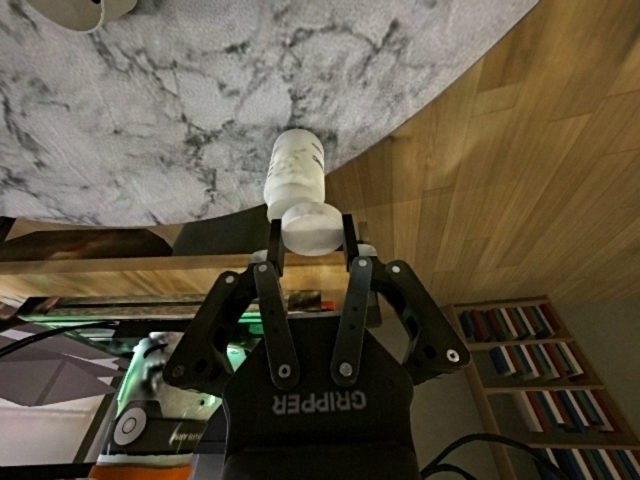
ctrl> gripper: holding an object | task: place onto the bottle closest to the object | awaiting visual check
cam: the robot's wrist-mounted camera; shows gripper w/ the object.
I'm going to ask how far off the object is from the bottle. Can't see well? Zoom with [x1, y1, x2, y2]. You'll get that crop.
[240, 110, 410, 280]
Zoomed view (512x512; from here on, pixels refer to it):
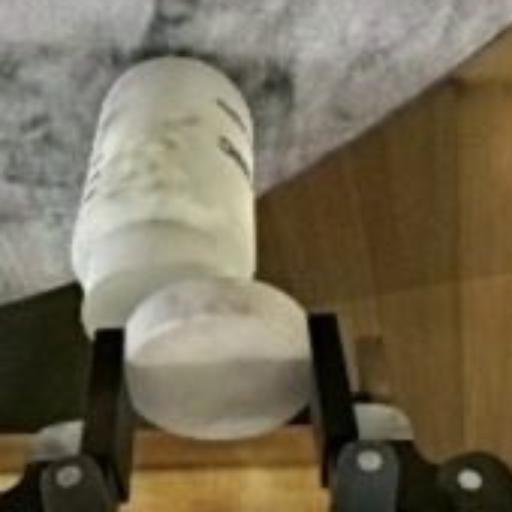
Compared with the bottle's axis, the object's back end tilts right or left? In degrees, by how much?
Right, 1°
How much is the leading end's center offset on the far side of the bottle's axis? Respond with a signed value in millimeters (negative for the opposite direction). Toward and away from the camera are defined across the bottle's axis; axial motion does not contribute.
-6.6
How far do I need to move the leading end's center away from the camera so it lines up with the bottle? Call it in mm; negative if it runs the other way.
6.6
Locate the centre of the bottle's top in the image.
[159, 323]
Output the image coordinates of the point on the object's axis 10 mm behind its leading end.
[219, 376]
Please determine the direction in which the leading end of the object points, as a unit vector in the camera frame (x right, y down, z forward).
[-0.03, -0.78, 0.62]
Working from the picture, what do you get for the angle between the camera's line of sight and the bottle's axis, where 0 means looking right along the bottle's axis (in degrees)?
47°
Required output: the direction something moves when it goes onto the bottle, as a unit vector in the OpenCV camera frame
[0.00, -0.79, 0.62]
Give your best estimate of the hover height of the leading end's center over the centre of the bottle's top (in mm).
12.6 mm
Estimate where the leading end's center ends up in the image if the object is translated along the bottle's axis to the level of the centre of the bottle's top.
[220, 309]
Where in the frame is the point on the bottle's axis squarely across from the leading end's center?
[155, 359]
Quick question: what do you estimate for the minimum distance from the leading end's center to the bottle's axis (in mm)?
17.1 mm
